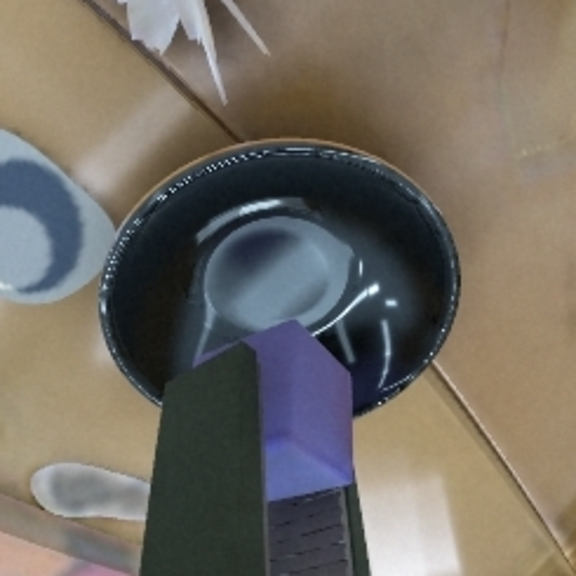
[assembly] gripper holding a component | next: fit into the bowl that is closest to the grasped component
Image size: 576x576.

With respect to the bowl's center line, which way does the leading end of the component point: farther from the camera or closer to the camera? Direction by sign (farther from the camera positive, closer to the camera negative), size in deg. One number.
-10
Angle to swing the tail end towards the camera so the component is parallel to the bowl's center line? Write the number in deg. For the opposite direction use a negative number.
10
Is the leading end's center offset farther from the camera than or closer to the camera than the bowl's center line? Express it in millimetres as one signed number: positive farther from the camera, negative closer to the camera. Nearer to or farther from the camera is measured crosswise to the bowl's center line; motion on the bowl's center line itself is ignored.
0.6
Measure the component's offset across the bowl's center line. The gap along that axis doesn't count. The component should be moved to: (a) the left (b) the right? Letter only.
b
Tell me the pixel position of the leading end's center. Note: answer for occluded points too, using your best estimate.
[275, 365]
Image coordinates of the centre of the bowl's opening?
[285, 324]
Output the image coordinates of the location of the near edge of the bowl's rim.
[259, 159]
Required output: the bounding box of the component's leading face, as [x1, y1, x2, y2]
[193, 314, 355, 404]
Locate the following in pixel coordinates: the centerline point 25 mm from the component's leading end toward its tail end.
[269, 458]
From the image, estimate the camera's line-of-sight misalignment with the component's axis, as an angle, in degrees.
56°
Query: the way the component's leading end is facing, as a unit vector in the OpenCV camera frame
[0.08, -0.85, 0.53]
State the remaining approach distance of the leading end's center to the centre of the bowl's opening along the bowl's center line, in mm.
13.9 mm
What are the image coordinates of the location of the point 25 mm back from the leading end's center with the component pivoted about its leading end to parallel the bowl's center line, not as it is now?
[286, 447]
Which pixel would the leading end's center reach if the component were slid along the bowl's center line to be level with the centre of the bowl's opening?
[269, 328]
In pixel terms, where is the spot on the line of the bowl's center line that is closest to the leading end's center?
[292, 361]
